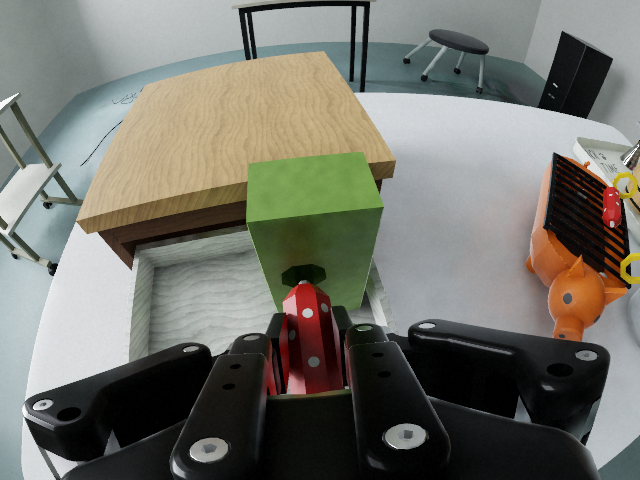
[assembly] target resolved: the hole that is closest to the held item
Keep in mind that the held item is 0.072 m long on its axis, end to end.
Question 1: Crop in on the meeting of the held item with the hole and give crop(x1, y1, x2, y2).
crop(190, 220, 380, 410)
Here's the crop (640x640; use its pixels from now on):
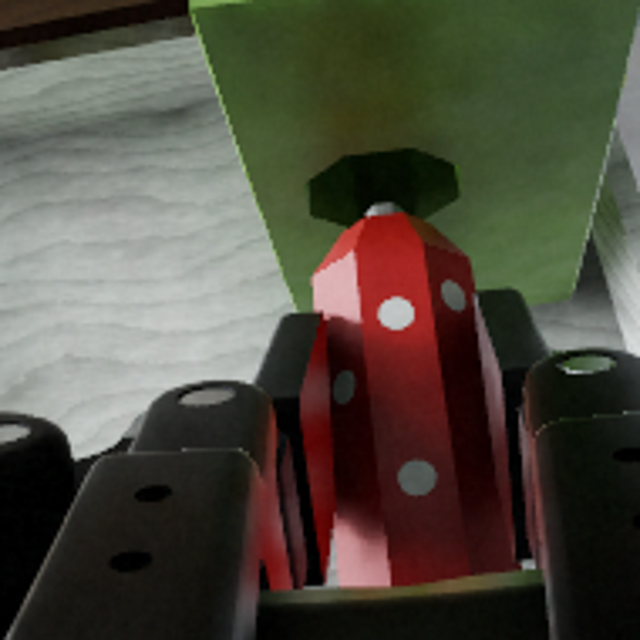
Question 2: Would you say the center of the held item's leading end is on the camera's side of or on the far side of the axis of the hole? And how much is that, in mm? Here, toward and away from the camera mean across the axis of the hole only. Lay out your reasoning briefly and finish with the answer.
Leading end at (384, 210), hole at (383, 192)
Gap along the axis ≈ 1.3 mm
Pushed straight in, it lands at (383, 202)
Its miss has a component of 10.9 px away from the camera
Scale that way ≈ 3.26 px/mm
Offset = 10.9 / 3.26 = 3.3 mm
=> Far side, 3.3 mm
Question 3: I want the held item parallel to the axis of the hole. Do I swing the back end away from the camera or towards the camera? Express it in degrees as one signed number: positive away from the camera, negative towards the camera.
+3
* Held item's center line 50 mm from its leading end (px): (426, 544)
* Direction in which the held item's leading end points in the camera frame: [-0.13, -0.77, 0.62]
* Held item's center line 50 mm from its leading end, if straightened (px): (428, 547)
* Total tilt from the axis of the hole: 3 degrees
